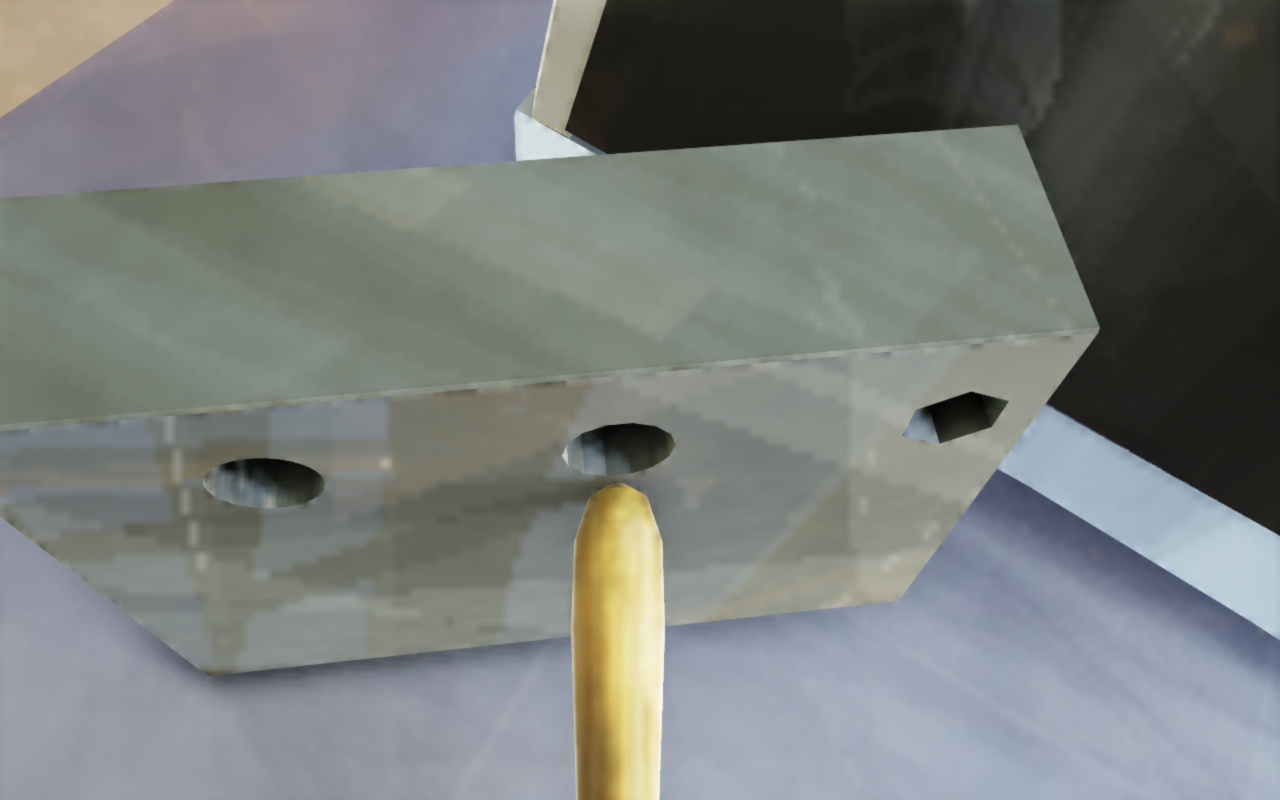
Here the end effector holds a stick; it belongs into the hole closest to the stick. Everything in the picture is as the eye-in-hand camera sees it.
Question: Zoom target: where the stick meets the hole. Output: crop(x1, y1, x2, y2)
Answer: crop(370, 350, 820, 800)
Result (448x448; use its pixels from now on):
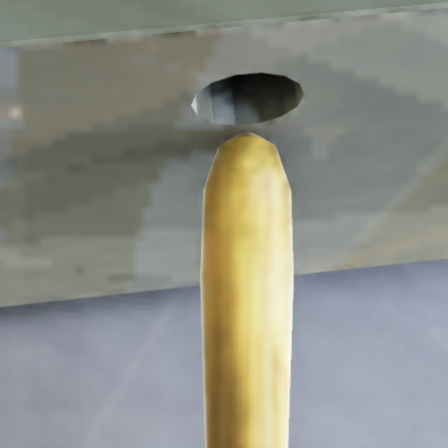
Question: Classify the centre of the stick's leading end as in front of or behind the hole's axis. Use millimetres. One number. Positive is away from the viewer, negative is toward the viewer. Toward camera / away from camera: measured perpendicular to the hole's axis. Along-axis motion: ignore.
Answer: 10.1
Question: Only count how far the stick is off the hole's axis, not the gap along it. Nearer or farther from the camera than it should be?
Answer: farther
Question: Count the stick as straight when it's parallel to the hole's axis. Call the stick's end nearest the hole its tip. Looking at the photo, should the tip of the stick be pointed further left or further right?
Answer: It should be pointed further left.
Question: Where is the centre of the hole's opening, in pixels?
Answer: (248,100)
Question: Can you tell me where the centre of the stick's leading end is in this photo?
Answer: (247,136)
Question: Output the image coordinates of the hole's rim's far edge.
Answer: (250,124)
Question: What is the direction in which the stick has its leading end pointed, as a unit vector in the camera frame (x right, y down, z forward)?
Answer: [-0.01, -0.86, 0.50]
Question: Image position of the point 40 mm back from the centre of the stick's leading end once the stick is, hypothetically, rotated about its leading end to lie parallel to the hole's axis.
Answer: (279,405)
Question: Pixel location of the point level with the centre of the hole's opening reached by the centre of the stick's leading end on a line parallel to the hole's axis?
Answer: (246,130)
